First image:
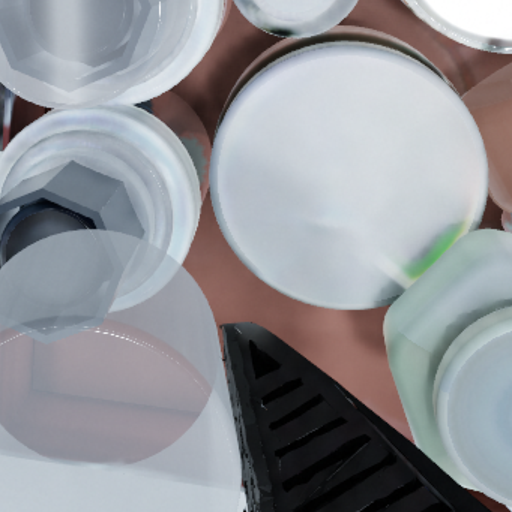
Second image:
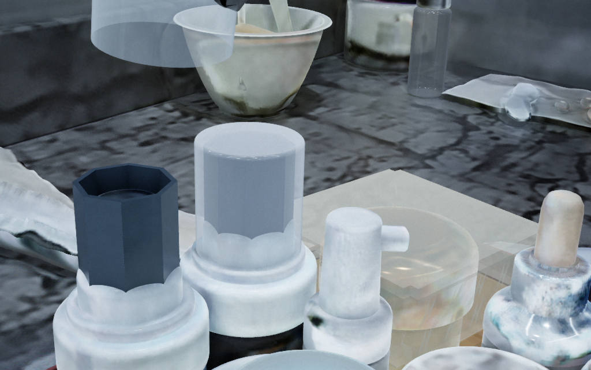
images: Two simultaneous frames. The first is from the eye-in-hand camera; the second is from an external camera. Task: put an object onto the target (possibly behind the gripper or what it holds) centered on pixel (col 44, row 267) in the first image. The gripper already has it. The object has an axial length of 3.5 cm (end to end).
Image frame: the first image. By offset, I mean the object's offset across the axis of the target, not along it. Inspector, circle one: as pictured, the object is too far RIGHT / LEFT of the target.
Right
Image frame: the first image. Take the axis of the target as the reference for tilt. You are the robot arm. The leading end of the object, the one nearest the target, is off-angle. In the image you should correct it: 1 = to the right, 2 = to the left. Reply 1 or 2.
1
